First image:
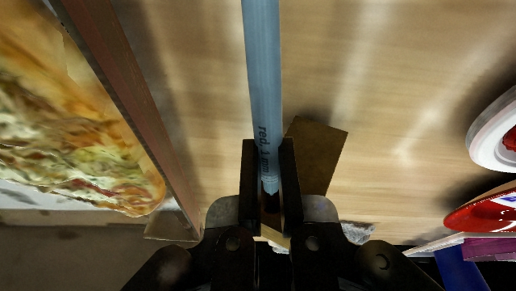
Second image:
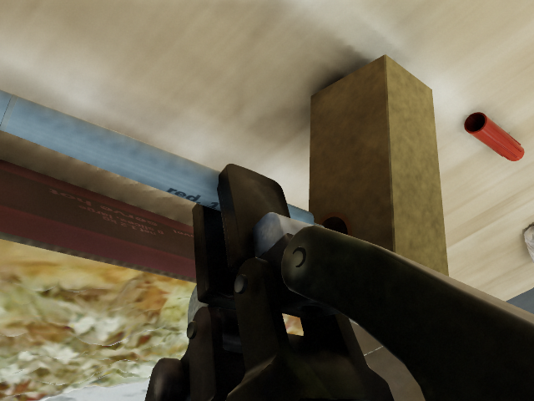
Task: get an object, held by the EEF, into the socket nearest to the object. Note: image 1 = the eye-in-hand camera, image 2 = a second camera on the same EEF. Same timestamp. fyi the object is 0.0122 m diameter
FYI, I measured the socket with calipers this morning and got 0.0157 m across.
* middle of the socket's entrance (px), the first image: (272, 200)
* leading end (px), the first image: (271, 194)
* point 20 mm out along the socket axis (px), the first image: (271, 187)
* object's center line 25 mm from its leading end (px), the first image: (270, 171)
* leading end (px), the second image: (323, 229)
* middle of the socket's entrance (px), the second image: (331, 236)
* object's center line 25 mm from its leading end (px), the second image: (272, 210)
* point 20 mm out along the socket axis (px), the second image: (293, 226)
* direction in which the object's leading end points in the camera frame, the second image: [0.79, 0.30, 0.53]
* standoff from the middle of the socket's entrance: 2.6 mm
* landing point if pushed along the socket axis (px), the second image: (328, 231)
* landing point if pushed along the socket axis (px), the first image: (271, 195)
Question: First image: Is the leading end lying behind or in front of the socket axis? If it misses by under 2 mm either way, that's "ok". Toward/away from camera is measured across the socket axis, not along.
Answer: behind
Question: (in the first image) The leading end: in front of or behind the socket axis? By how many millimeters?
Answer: 2.9 mm behind
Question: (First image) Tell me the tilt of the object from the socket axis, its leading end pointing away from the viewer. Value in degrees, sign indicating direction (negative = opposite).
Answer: -5
